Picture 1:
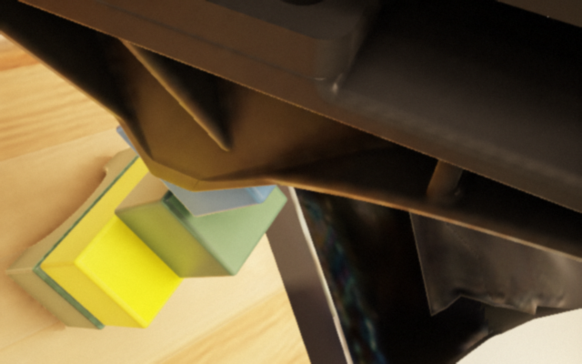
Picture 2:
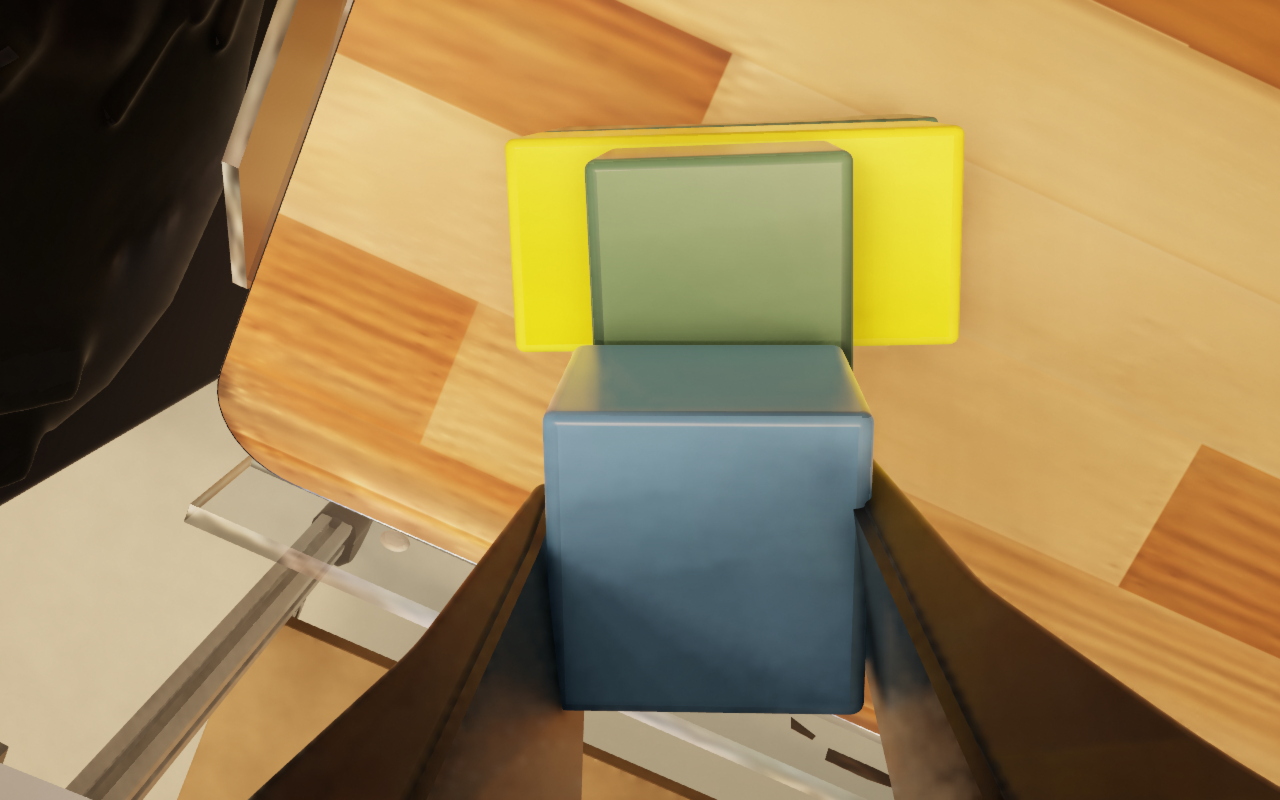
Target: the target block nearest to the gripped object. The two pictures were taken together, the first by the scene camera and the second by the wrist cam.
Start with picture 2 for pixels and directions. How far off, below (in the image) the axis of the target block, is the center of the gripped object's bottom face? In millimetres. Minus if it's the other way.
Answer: 20.1
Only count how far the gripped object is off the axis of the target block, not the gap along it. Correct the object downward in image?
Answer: No
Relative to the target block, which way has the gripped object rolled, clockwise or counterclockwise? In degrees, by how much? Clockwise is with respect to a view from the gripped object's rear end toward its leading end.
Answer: 2° clockwise
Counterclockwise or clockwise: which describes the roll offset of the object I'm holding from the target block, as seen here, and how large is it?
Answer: Clockwise, 2°.
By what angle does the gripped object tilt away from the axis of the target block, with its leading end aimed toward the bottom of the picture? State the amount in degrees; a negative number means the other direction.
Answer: -1
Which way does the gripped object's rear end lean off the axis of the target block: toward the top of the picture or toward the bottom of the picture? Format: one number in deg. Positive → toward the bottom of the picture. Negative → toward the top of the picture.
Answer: 1
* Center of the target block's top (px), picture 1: [230, 199]
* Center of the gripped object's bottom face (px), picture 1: [190, 137]
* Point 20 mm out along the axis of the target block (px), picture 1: [277, 189]
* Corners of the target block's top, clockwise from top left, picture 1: [225, 122], [290, 198], [236, 278], [160, 200]
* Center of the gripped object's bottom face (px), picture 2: [707, 470]
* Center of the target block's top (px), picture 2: [720, 289]
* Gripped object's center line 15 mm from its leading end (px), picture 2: [707, 516]
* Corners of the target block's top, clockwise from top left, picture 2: [582, 159], [855, 149], [854, 414], [594, 420]
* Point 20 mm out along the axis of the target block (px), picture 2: [720, 322]
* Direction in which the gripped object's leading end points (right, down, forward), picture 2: [0.05, -0.26, 0.96]
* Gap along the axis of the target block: 2.7 mm
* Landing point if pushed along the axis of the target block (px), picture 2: [707, 463]
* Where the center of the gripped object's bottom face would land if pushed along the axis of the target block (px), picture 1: [185, 139]
